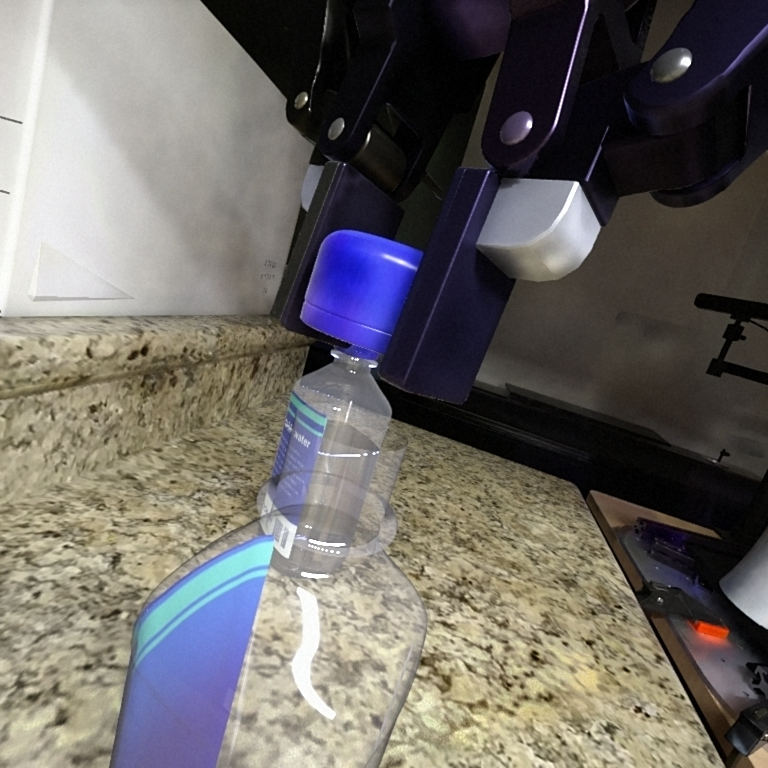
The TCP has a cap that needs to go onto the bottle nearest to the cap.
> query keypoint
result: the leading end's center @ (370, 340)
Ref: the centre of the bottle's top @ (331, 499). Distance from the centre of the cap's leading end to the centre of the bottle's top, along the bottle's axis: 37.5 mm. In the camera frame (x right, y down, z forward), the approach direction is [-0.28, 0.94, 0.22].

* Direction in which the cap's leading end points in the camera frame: [-0.31, 0.93, 0.20]
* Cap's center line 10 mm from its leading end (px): (384, 295)
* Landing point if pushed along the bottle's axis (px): (325, 495)
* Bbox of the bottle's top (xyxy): [265, 467, 393, 539]
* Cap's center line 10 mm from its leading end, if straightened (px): (383, 294)
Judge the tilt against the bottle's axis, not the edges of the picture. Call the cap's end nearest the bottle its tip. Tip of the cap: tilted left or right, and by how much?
Left by 1.9°
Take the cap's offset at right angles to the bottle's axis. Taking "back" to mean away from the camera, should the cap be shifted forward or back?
forward
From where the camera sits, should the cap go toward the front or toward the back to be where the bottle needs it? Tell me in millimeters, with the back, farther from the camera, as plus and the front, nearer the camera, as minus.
-1.1 mm
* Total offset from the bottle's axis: 1.9 mm
